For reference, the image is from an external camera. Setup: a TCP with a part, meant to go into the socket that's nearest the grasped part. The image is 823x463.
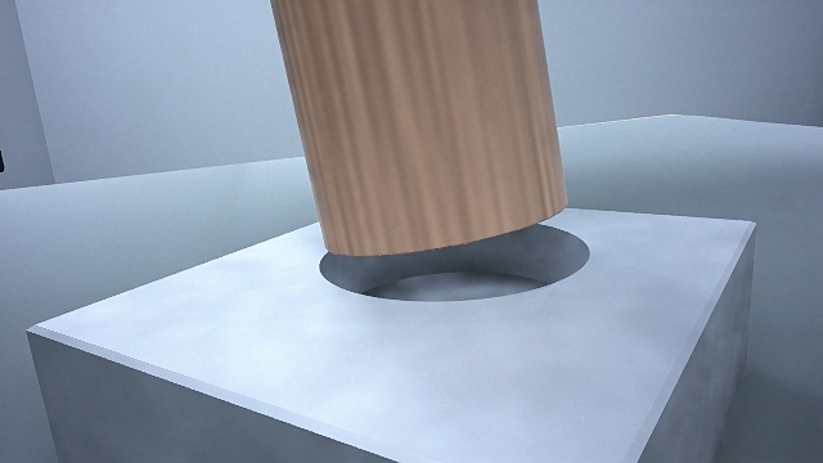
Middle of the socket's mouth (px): (452, 252)
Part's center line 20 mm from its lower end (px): (424, 111)
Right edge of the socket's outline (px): (587, 244)
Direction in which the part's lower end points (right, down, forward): [0.19, 0.97, 0.17]
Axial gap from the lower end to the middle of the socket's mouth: 5.7 mm
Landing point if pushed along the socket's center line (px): (446, 252)

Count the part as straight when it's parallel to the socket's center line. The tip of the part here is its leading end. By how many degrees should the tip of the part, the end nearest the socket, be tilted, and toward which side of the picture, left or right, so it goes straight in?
7° to the left

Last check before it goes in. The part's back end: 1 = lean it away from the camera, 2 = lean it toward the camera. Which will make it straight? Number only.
2
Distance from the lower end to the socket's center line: 1.1 mm
